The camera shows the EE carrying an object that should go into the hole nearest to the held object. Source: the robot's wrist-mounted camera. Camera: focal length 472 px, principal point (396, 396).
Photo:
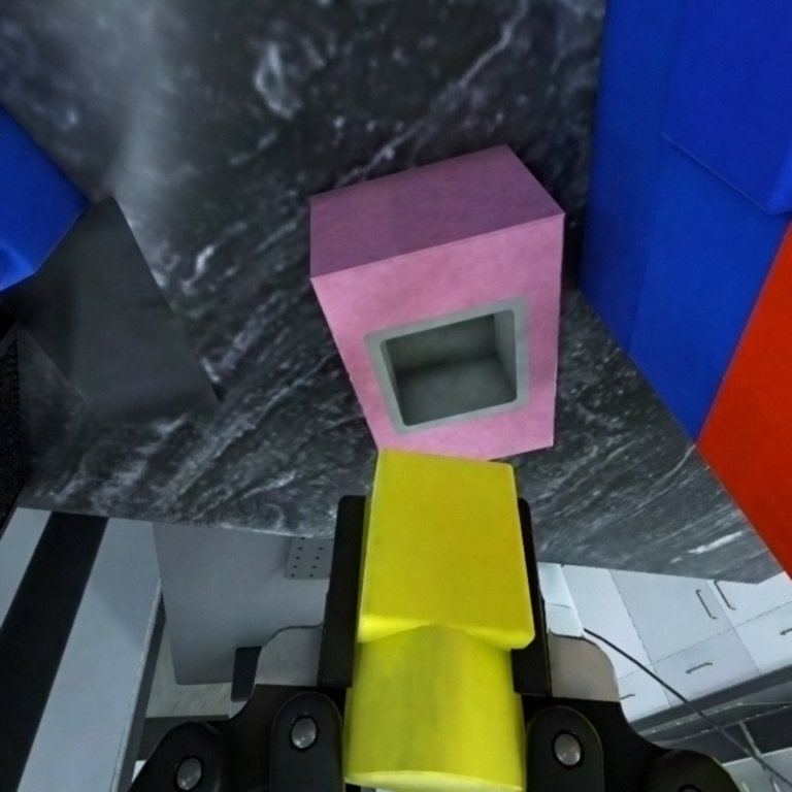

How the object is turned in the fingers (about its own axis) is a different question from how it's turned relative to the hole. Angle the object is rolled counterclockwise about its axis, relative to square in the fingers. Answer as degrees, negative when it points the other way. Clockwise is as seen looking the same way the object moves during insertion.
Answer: -9

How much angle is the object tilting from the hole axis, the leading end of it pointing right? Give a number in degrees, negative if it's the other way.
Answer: 11

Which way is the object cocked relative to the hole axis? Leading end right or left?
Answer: right

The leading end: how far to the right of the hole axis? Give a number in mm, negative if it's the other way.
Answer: -12.7

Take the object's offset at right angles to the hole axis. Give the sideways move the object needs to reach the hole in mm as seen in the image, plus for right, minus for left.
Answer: +12.7 mm

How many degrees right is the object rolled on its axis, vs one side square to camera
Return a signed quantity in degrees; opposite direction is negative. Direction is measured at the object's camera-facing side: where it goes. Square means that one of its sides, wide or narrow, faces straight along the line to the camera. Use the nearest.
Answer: 10

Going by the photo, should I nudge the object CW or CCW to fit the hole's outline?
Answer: Nudge it 19° CCW.

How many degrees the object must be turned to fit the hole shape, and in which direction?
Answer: 19° counterclockwise

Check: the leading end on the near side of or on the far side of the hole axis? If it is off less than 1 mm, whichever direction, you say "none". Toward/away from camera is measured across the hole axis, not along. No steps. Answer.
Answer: far side

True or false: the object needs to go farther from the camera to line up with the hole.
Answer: False

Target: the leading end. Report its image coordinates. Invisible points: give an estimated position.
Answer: (435, 492)

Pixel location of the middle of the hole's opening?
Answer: (453, 373)

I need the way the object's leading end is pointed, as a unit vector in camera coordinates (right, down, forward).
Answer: [0.07, -0.71, 0.70]

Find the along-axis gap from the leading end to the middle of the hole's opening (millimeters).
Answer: 30.0 mm

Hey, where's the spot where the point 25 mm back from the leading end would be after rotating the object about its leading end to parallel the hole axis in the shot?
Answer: (456, 589)

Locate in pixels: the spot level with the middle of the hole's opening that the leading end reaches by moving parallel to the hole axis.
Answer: (417, 407)
